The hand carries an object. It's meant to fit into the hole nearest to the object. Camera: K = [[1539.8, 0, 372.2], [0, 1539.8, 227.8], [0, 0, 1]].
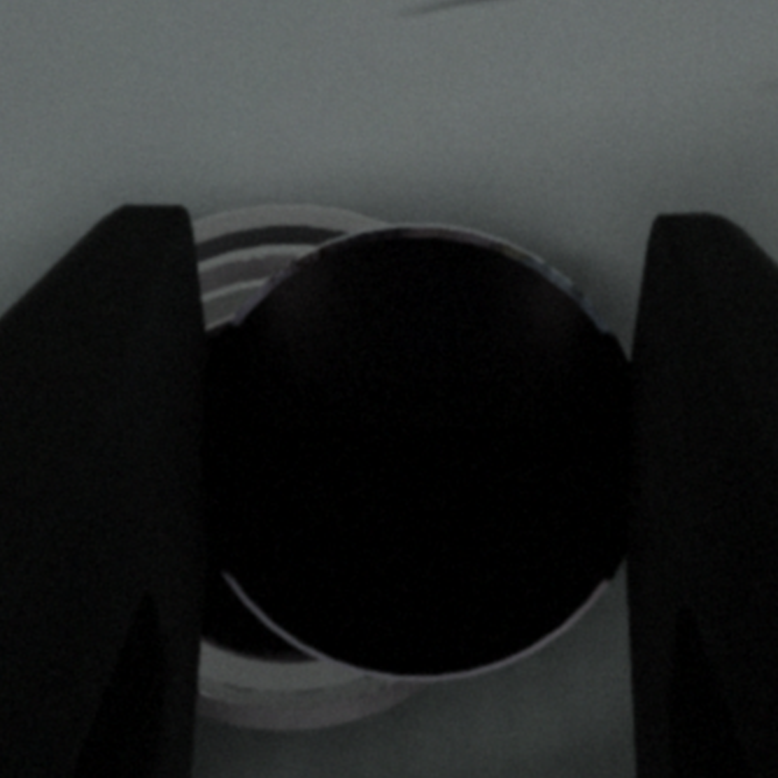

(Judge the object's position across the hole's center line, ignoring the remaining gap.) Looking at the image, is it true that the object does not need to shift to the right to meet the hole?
Yes
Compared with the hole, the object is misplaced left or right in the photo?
Right
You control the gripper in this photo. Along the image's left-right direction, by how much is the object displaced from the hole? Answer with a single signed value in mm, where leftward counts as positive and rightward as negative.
-5.5 mm
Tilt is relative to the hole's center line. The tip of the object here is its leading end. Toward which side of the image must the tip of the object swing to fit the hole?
Left
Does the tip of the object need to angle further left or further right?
Further left
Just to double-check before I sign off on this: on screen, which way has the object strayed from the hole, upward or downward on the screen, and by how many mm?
Upward, 5.4 mm
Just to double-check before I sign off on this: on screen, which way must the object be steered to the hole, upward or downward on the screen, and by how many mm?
Downward, 5.4 mm
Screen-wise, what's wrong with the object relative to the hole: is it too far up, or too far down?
It's too far up on the screen.
